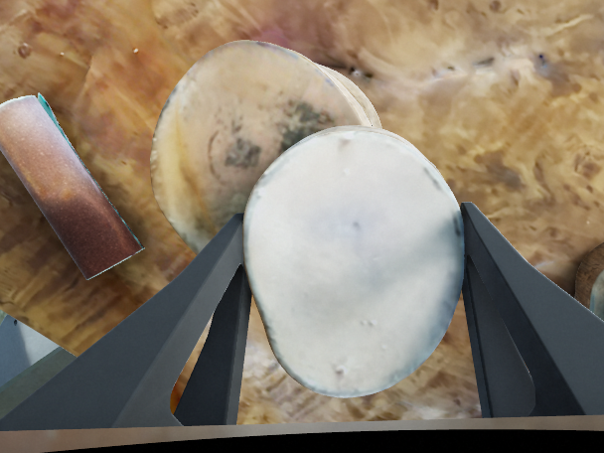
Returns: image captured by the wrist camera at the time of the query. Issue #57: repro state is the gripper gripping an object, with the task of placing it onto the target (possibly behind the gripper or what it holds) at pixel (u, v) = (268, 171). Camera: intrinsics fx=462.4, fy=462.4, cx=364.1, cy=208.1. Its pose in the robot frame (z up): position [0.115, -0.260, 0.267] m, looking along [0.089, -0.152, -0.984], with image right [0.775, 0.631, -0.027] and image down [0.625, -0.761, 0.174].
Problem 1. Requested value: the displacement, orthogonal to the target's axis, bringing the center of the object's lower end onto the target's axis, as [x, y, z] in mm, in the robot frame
[-35.1, 1.8, 0.0]
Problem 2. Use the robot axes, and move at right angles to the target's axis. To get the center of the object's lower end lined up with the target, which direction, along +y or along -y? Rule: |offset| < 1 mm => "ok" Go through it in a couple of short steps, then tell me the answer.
Move right ≈ -26.1 mm, along [0.78, 0.63, 0.00]
Move toward the bottom of the picture ≈ -23.5 mm, along [0.63, -0.78, 0.00]
y: -26.1 × 0.63 + -23.5 × -0.78 = 1.9 mm
=> +y
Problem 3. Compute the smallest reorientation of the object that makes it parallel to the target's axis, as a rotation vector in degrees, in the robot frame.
[3, 1, 0]
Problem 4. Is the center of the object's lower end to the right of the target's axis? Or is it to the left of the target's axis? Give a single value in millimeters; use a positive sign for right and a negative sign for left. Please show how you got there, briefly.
Leading end at (349, 246), target at (268, 171)
Gap along the axis ≈ 4.3 mm
Pushed straight on, it lands at (350, 243)
Its miss has a component of 80.4 px right
Scale that way ≈ 3.08 px/mm
Offset = 80.4 / 3.08 = 26.1 mm
=> +26.1
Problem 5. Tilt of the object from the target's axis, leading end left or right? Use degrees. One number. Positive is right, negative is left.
-1
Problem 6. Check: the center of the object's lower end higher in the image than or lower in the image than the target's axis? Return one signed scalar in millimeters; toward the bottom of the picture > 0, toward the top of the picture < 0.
+23.5
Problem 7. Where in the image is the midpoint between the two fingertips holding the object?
(353, 221)
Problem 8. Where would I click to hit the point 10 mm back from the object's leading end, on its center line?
(347, 253)
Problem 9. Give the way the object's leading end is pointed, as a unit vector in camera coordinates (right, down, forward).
[0.01, -0.12, 0.99]
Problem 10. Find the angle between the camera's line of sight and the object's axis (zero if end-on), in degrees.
12 deg
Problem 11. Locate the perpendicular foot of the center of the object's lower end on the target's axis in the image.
(265, 172)
